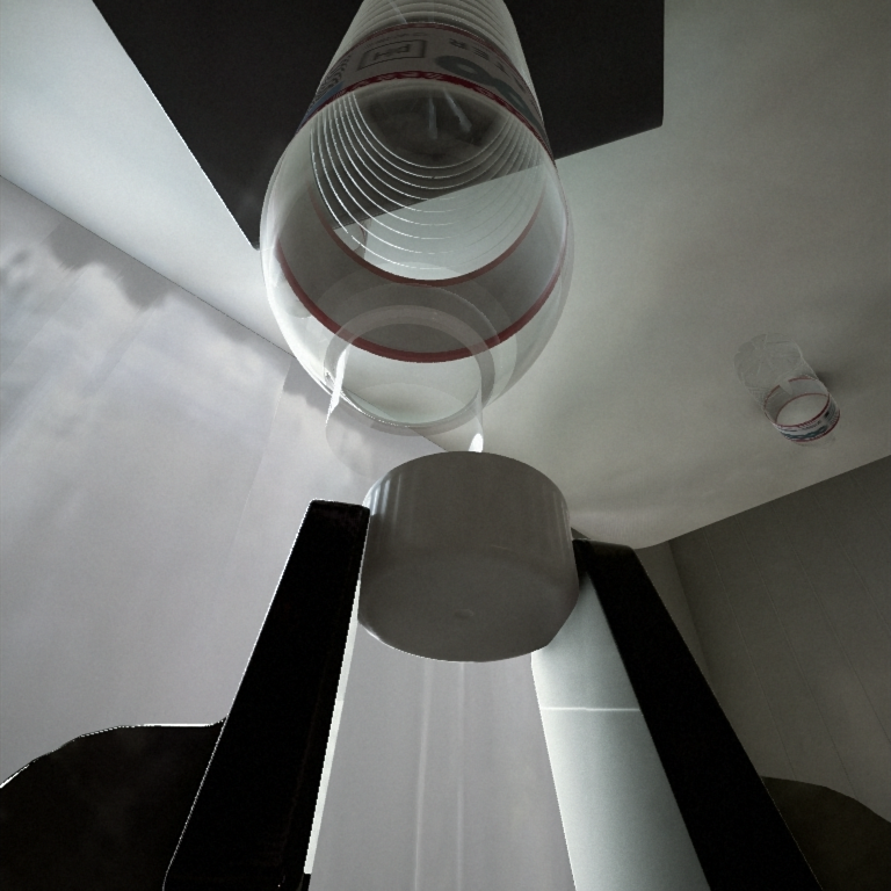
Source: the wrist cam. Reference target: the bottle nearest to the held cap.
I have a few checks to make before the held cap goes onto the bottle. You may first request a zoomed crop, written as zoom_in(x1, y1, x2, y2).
zoom_in(190, 150, 660, 620)
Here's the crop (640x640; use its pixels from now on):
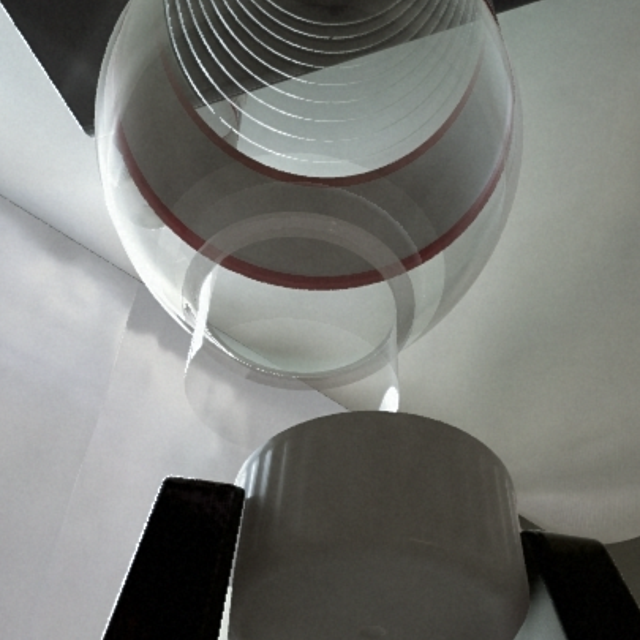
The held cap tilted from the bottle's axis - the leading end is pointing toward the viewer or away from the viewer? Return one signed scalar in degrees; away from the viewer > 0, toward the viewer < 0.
7
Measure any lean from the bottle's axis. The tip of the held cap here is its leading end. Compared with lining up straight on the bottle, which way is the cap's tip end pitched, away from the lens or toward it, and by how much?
Away from the lens, 7°
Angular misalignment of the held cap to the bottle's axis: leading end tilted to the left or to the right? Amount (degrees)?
Right, 1 deg
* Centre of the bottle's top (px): [298, 317]
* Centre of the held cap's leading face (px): [373, 512]
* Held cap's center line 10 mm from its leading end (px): [372, 603]
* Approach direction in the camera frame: [0.01, -0.76, 0.64]
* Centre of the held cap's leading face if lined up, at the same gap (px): [283, 509]
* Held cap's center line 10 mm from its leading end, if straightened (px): [375, 610]
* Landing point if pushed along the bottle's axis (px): [369, 320]
